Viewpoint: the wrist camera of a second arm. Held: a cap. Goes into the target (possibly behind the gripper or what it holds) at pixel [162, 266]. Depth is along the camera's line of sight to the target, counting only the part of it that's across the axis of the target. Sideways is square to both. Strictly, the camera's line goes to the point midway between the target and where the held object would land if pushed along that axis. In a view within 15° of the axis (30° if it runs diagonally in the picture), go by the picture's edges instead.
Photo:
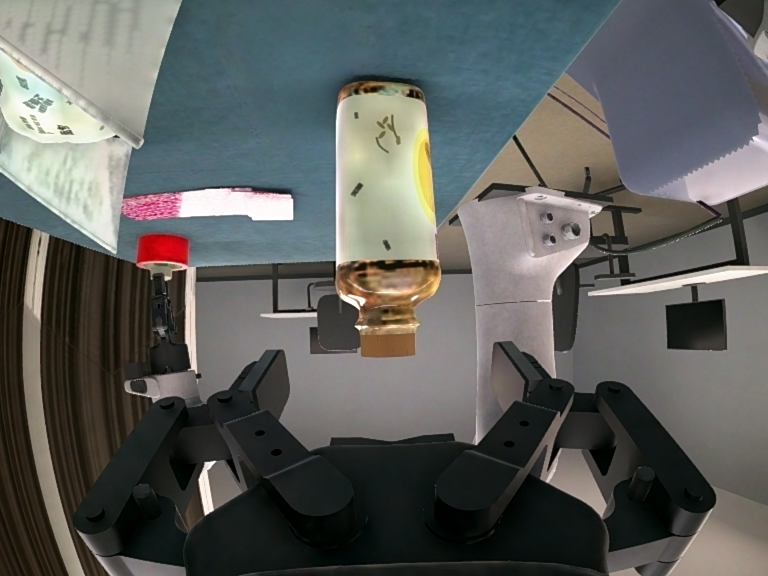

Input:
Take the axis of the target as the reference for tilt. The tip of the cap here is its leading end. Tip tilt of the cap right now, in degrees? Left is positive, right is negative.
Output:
+5°
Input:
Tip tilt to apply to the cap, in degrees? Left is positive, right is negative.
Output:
-5°
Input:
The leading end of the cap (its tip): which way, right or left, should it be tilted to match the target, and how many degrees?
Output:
Right, 5°
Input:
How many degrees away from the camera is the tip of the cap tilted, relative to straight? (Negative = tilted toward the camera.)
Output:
5°
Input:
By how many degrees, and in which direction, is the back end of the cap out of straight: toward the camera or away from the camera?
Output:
5°, toward the camera
